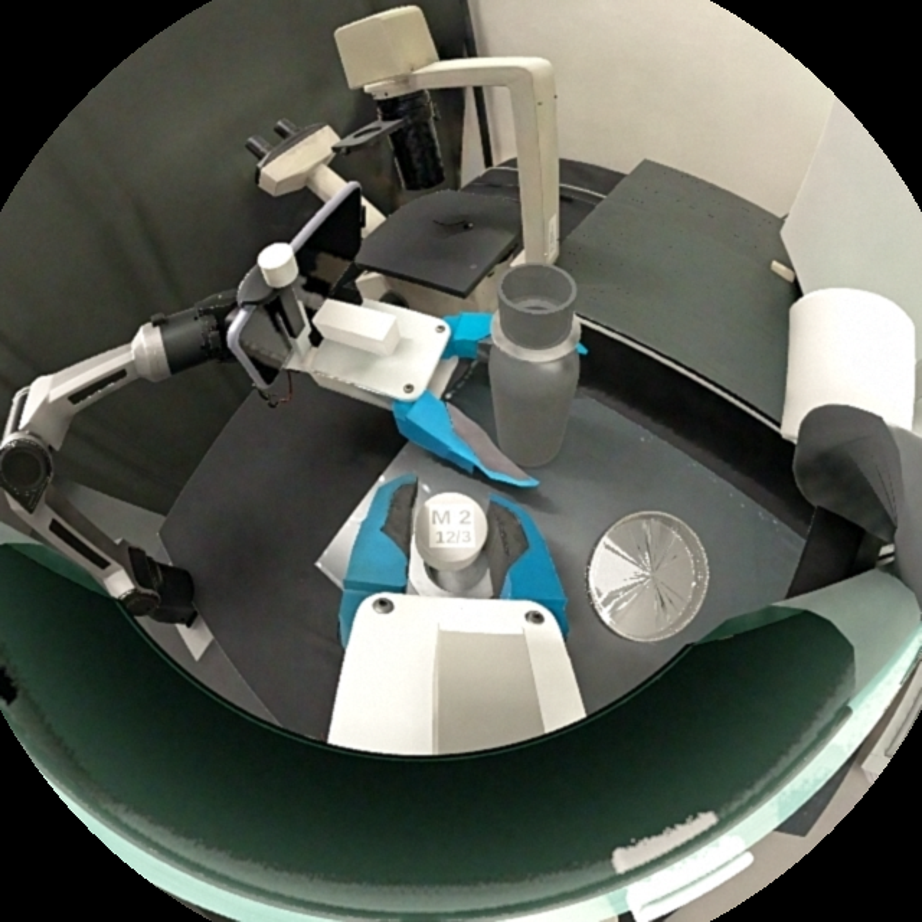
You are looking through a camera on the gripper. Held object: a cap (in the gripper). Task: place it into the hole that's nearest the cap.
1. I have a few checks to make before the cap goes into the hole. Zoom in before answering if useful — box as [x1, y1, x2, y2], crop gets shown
[390, 480, 540, 630]
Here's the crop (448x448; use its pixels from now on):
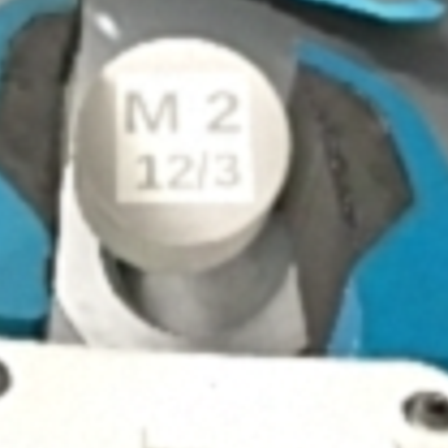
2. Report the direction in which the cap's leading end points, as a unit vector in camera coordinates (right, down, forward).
[-0.09, 0.44, 0.89]
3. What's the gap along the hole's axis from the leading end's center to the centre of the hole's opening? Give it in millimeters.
Hard to tell from nearly end-on: roughly 1 to 26 mm. A side view would settle it.
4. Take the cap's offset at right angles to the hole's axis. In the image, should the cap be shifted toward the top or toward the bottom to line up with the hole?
Toward the bottom
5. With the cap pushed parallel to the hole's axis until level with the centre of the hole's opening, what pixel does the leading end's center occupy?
[189, 188]
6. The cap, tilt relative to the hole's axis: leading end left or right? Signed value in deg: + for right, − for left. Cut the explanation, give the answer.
-14
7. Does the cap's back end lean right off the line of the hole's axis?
Yes
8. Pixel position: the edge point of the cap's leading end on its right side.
[274, 177]
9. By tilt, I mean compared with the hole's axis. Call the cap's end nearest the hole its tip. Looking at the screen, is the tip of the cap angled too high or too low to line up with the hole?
Too low
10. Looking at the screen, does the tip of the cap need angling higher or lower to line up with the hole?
Higher
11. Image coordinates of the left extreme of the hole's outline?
[98, 238]
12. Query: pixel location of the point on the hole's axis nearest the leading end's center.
[180, 228]
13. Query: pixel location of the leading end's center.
[174, 174]
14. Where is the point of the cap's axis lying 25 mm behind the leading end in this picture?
[182, 141]
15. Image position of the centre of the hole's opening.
[195, 237]
